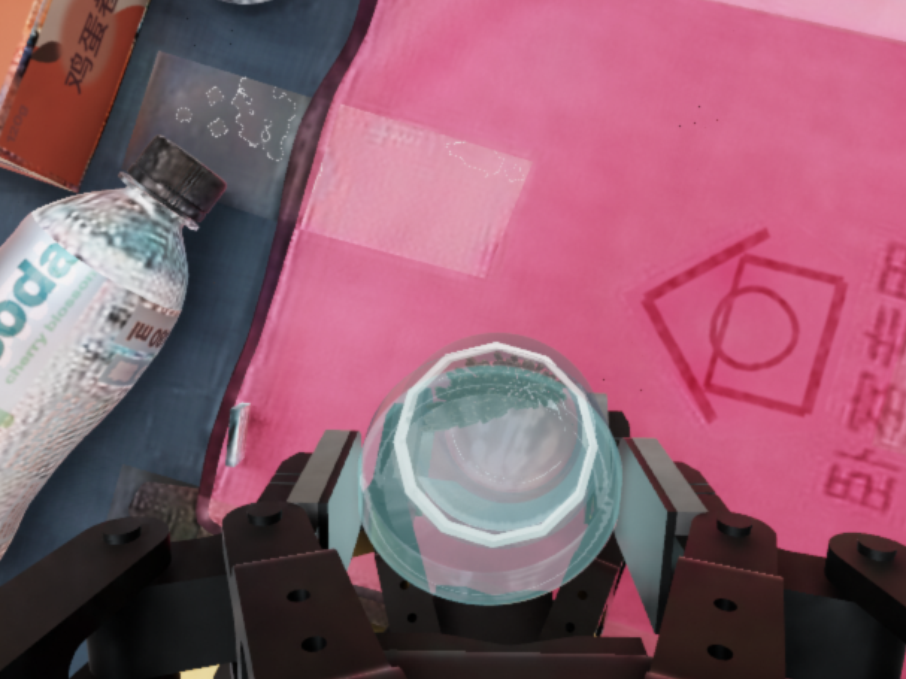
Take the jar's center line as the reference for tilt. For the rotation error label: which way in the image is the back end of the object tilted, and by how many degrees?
Right, 5°
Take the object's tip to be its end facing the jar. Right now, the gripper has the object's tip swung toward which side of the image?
Left
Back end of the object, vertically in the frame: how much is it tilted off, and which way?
22°, down
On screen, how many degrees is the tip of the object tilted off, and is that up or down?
22°, up
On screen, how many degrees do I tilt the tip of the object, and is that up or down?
22°, down
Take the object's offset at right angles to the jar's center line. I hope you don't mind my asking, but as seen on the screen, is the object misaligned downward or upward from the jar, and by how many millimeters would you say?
Downward, 4.2 mm
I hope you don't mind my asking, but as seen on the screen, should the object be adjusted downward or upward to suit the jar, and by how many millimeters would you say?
Upward, 4.2 mm
